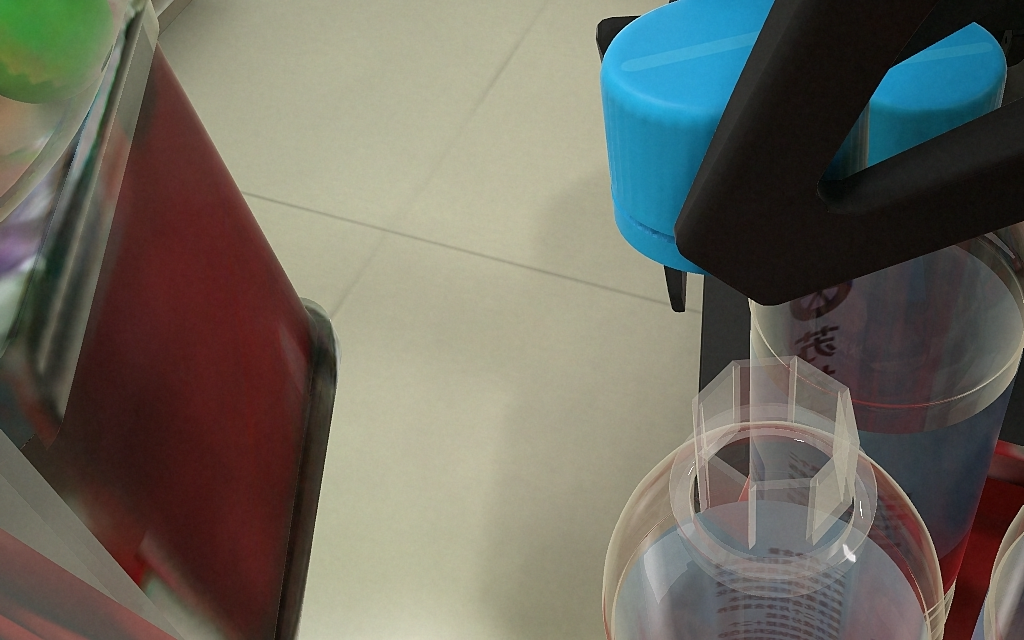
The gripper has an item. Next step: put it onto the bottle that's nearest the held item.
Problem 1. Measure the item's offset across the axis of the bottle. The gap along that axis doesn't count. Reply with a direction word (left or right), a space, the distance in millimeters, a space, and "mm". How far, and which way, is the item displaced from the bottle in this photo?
left 5 mm

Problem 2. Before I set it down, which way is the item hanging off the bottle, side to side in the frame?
Left

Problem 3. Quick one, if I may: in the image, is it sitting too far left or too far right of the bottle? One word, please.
left

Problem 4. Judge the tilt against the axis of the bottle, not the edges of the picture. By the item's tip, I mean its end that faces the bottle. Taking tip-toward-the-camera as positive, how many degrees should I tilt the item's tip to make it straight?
-10.7 degrees

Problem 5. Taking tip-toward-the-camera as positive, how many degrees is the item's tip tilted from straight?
10.7 degrees

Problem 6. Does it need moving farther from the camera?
No.

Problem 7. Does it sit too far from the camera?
Yes.

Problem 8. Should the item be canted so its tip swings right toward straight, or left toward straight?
Left

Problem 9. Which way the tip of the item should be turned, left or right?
It should be turned to the left.
